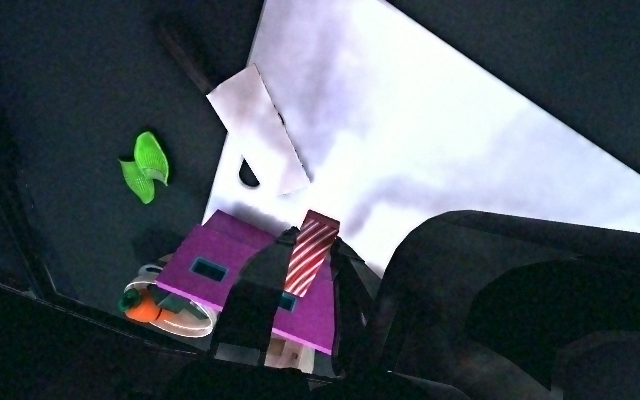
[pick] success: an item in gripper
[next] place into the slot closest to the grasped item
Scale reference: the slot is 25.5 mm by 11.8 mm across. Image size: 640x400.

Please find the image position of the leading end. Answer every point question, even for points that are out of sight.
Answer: (290, 287)
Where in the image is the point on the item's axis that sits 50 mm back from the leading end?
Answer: (311, 245)
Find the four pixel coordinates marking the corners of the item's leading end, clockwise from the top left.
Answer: (278, 277), (305, 287), (303, 298), (275, 287)
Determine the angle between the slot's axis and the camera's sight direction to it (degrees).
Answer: 16 degrees
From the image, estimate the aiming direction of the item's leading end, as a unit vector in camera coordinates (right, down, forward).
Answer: [-0.36, 0.79, 0.49]
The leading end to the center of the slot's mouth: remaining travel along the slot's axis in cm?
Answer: Can't tell exactly at this size: roughly 0.10 to 2.50 cm. A closer look would settle it.
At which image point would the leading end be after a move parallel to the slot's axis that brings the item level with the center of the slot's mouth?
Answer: (285, 291)
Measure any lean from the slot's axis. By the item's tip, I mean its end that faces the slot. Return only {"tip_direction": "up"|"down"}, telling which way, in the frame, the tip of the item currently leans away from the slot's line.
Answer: {"tip_direction": "down"}
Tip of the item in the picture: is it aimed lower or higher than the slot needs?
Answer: lower
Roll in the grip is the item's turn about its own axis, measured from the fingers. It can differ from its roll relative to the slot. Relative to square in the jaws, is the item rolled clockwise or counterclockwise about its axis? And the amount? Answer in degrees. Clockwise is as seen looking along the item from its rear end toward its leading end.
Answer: Clockwise, 9 degrees
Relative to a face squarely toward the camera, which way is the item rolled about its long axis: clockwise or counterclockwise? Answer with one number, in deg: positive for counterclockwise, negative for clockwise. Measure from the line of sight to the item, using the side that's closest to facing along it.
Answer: 7
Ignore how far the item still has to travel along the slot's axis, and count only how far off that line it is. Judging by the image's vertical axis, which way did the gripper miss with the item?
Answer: Up
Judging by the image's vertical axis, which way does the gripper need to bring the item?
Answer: Down
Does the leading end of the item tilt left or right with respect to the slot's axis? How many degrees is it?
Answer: Left, 2 degrees
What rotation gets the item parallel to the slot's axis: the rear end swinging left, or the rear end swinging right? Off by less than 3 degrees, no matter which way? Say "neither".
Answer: neither
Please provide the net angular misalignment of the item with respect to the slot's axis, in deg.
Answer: 23 degrees
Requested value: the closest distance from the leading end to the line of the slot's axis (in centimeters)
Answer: 0.80 cm
